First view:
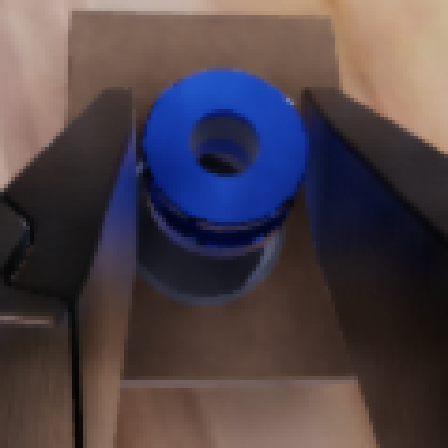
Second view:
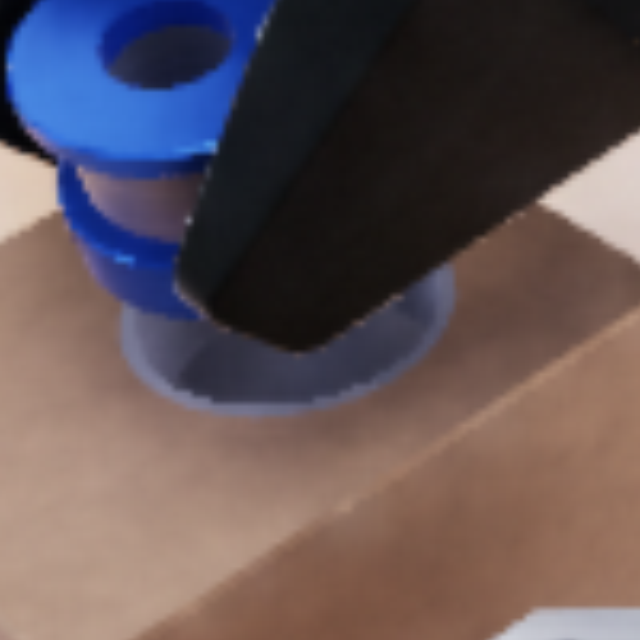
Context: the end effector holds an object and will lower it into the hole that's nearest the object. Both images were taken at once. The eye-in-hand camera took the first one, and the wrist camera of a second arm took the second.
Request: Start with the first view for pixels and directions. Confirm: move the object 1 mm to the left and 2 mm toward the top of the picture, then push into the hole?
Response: No. That move goes the wrong way. Tilt the object's top 6.1° to the right and 5.4° toward the bottom of the picture, pivoting on its bottom. Move the object 1 mm to the left and 2 mm toward the bottom of the picture. Then slide it straight in.

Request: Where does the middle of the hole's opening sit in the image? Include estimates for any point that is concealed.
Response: x=201, y=212

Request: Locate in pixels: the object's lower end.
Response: x=218, y=182

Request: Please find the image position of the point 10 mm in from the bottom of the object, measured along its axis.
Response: x=223, y=154

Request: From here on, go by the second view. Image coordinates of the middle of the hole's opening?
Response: x=288, y=304

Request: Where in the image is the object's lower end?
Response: x=225, y=215

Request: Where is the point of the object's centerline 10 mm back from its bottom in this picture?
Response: x=184, y=96

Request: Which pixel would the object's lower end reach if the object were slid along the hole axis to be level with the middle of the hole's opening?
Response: x=253, y=311

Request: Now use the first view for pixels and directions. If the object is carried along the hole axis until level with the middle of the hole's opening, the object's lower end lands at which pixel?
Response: x=209, y=196
